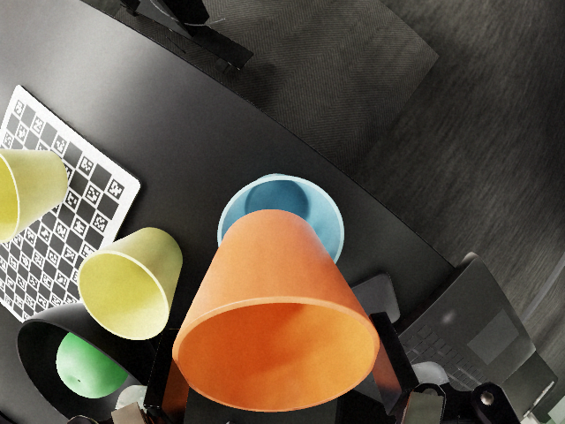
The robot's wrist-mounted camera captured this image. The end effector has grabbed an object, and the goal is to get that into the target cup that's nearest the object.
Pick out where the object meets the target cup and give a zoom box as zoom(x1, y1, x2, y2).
zoom(80, 80, 410, 410)
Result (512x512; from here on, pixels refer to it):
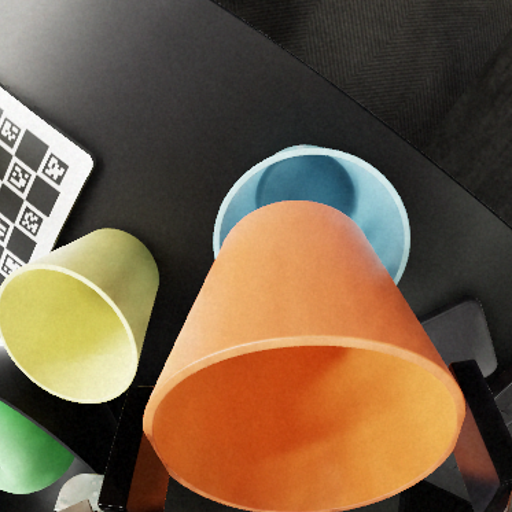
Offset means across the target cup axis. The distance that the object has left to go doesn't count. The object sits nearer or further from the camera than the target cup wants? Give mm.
Further, 4.7 mm.
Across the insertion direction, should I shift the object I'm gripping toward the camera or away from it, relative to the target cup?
I should shift it toward the camera.
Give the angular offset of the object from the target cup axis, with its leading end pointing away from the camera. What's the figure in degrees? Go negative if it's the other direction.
-10
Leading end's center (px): (295, 267)
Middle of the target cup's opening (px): (313, 247)
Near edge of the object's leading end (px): (287, 199)
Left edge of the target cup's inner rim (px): (220, 256)
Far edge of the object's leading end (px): (302, 324)
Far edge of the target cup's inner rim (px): (320, 327)
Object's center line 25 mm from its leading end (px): (298, 309)
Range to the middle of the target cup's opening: 17.2 cm
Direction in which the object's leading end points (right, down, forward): [-0.07, -0.44, 0.90]
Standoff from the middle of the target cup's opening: 6.8 mm
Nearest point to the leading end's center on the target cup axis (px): (314, 254)
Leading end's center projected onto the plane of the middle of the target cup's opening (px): (295, 260)
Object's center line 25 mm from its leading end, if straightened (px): (297, 298)
